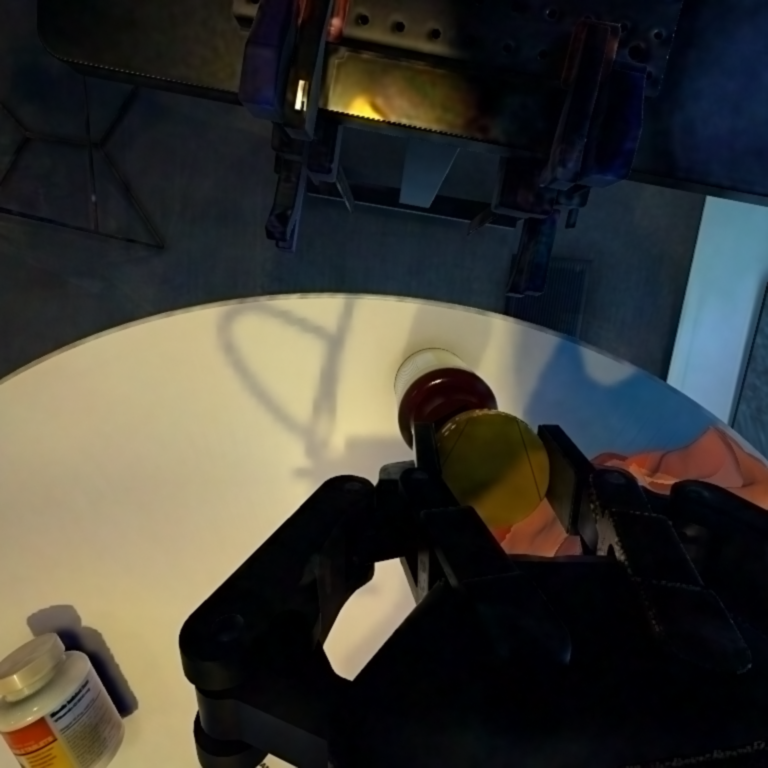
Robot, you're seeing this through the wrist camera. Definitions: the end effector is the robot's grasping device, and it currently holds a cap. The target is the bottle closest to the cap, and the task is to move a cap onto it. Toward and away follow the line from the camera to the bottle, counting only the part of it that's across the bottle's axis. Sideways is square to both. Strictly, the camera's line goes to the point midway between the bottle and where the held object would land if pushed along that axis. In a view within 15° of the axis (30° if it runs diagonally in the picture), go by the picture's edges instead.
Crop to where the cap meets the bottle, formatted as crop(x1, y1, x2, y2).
crop(390, 340, 570, 520)
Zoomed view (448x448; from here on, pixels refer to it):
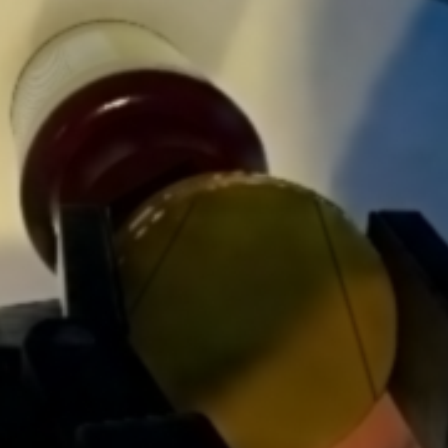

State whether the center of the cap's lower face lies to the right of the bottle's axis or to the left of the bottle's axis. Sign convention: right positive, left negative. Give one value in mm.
4

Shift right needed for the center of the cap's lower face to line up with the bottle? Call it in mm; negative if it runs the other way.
-4

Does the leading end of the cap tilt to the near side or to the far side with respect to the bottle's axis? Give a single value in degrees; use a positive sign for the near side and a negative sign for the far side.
-9

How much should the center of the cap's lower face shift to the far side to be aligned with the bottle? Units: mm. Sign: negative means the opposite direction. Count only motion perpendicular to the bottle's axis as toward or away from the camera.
-3

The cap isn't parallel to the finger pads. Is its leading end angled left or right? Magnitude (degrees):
1° left
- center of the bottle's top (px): (167, 237)
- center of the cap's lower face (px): (229, 304)
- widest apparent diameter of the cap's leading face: 270 px
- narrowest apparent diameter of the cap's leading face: 264 px
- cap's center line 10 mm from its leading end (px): (244, 320)
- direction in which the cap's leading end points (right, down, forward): [0.01, -0.04, 1.00]
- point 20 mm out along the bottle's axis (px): (187, 278)
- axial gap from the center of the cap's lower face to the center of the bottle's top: 29 mm
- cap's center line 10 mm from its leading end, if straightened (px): (244, 331)
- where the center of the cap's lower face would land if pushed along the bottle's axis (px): (193, 240)
